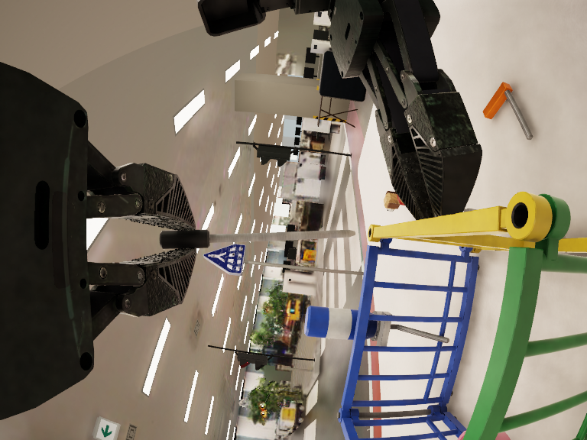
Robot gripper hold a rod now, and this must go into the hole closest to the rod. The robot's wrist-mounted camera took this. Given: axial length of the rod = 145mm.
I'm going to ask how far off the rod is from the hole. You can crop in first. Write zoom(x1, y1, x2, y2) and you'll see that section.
zoom(290, 200, 390, 300)
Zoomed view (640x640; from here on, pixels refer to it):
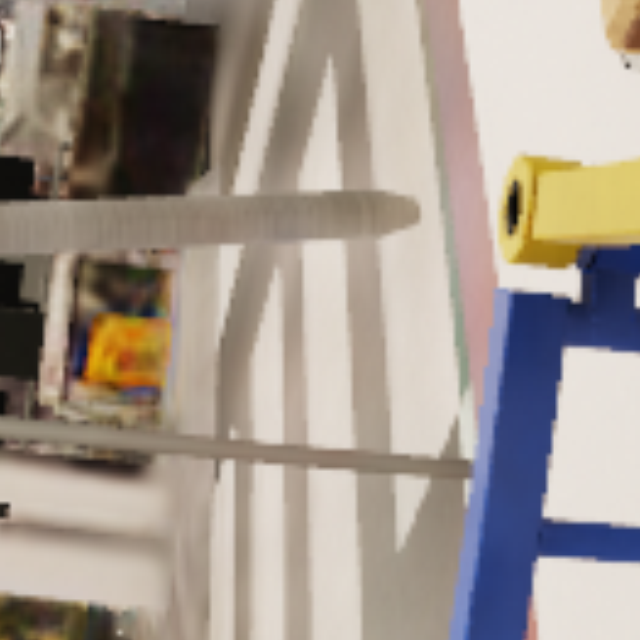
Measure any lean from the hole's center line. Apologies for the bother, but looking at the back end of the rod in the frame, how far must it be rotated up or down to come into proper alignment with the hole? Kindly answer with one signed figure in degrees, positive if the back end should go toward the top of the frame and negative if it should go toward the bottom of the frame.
+8°
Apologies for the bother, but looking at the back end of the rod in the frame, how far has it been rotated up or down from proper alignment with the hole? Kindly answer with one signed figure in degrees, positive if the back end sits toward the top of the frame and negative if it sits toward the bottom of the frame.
-8°
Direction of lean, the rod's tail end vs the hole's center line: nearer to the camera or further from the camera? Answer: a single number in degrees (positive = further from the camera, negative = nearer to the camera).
-15
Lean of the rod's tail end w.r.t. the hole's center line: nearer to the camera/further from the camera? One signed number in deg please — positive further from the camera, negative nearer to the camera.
-15
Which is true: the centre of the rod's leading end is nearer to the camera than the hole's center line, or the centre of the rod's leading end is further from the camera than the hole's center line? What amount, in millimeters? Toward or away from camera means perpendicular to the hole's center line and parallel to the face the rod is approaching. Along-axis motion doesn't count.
Hard to tell from this view: somewhere between 7.0 mm nearer and 3.0 mm further. A closer look or another angle would help.
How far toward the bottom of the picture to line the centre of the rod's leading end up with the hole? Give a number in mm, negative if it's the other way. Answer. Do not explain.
-1.9
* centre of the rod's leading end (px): (414, 212)
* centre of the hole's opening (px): (513, 208)
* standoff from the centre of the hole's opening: 13.5 mm
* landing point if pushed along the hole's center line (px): (519, 224)
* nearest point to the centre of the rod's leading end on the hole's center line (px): (410, 195)
